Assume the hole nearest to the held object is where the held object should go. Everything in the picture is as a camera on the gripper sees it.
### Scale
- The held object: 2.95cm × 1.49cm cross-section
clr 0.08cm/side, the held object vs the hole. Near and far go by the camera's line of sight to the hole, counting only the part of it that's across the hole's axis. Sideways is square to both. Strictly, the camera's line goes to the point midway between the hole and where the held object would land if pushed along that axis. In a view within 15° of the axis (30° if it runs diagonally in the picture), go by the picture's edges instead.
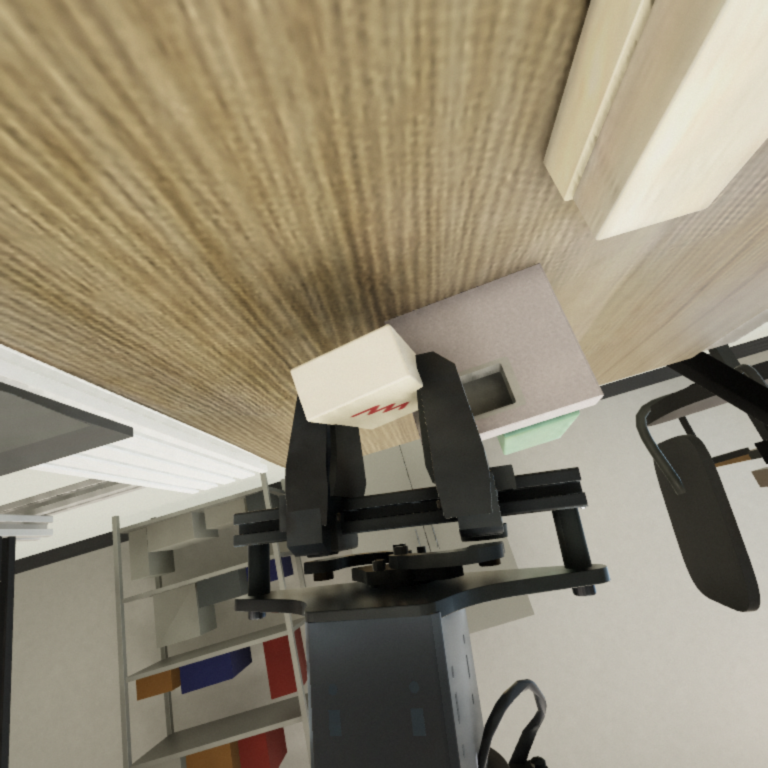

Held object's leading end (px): (398, 397)
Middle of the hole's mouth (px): (468, 395)
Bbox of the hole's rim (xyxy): [423, 362, 516, 428]
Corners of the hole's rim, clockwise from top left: (423, 389), (500, 362), (516, 402), (435, 428)
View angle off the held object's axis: 14°
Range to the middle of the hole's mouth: 16.2 cm
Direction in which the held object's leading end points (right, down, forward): [0.24, 0.14, 0.96]
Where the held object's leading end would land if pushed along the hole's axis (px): (400, 399)

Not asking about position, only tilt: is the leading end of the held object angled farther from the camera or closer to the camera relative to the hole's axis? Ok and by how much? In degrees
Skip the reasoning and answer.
8° farther

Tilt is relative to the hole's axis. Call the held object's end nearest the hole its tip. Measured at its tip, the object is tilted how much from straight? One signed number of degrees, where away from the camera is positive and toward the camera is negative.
+8°

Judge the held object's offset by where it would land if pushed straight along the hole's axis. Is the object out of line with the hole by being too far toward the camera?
No

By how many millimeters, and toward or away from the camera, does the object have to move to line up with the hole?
11.8 mm toward the camera.

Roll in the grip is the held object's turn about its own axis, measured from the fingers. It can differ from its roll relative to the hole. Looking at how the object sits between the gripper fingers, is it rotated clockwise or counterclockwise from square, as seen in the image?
Counterclockwise

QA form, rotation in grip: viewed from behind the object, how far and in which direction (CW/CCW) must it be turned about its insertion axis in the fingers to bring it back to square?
13° CW

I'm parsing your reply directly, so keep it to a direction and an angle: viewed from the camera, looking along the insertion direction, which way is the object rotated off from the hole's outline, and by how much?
counterclockwise 4°

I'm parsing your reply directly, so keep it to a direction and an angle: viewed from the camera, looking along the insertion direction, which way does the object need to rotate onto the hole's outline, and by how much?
clockwise 4°
